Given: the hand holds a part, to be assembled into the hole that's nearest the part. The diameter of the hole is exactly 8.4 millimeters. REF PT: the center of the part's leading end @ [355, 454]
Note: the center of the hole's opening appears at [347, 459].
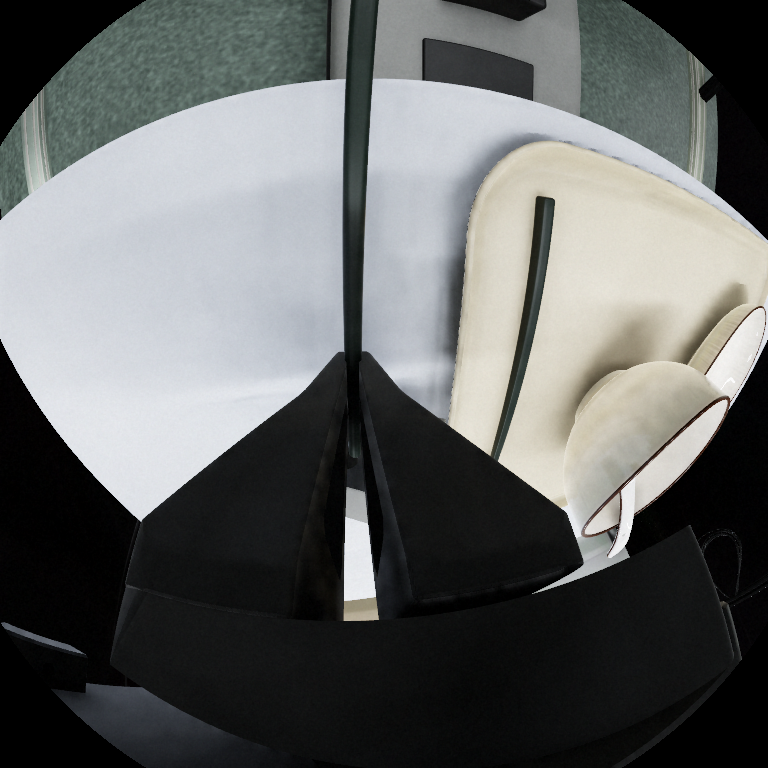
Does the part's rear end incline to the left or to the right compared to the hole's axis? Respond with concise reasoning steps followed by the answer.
Leading end at [355, 454]
50 mm back along its center line: [352, 330]
If it were straight, that would be at [335, 329]
The difference has a component of 16.7 px to the right
At about 3.94 px/mm, that's 16.7 / 3.94 = 4.2 mm
Its rear end leans asin(4.2 / 50) = 5° that way, so its leading end points to the left
Final answer: Right
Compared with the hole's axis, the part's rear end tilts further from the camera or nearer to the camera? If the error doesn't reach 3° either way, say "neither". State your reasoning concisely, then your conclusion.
If it were straight, the part would be seen about 39° from end-on
It's seen about 37° from end-on
Its rear end leans 39 - 37 = 2° nearer to the camera, so its leading end points further from the camera
Final answer: neither
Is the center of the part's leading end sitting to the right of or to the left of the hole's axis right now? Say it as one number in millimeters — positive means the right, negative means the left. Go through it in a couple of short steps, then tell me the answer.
Leading end at [355, 454], hole at [347, 459]
Gap along the axis ≈ 3.7 mm
Pushed straight in, it lands at [356, 460]
Its miss has a component of 8.8 px to the right
Scale that way ≈ 2.71 px/mm
Offset = 8.8 / 2.71 = 3.2 mm
Final answer: 3.2
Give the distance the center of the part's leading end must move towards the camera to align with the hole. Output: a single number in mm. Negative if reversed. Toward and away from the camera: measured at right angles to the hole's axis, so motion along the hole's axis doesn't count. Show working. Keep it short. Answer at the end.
Leading end at [355, 454], hole at [347, 459]
Gap along the axis ≈ 3.7 mm
Pushed straight in, it lands at [356, 460]
Its miss has a component of 2.2 px nearer to the camera
Scale that way ≈ 2.13 px/mm
Offset = 2.2 / 2.13 = 1.0 mm
Final answer: -1.0
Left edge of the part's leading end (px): [349, 455]
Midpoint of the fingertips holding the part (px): [353, 367]
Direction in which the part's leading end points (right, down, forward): [-0.05, 0.77, 0.64]
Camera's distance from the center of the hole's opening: 11.6 cm
